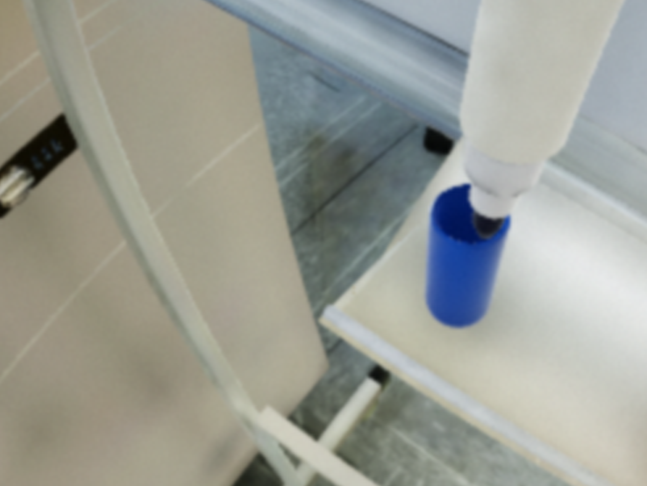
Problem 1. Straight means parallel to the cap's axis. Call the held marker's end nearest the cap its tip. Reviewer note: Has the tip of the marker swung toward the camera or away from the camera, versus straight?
The tip has swung 2° away from the camera.

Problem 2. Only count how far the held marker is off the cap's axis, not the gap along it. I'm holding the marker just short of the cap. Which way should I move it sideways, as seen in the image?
Left.

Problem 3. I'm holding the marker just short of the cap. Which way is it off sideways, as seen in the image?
Right.

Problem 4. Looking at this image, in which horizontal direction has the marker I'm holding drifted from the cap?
To the right.

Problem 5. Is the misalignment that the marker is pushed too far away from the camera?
No

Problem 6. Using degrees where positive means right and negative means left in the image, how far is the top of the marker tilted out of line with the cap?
2°

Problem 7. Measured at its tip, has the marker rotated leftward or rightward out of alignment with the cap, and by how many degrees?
Leftward, 2°

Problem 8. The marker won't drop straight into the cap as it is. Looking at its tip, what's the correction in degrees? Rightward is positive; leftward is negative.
+2°
